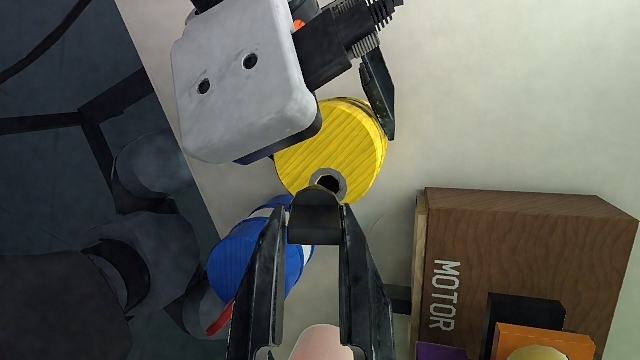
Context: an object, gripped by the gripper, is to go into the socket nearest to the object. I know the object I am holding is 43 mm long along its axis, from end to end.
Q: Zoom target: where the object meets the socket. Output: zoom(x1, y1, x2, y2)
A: zoom(250, 130, 360, 240)
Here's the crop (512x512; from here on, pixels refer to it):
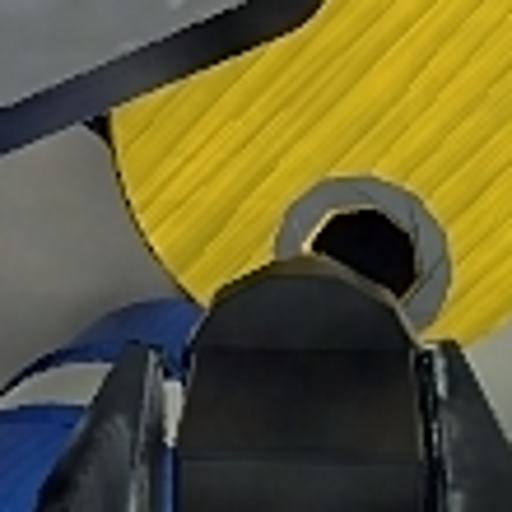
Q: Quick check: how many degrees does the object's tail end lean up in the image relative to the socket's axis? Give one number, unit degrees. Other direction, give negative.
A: -3
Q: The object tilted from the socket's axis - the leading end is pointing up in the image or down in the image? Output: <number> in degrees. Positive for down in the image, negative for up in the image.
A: -3
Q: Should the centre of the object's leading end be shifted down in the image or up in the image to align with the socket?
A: down
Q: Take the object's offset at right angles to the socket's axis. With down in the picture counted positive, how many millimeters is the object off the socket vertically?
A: -4.1 mm
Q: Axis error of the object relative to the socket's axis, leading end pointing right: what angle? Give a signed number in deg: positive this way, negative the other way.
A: -14
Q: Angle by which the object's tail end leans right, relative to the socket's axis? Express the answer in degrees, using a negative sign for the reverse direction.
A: 14
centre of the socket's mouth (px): [361, 263]
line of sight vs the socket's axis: 22 degrees
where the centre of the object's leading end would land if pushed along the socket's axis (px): [359, 231]
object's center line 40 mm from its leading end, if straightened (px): [176, 450]
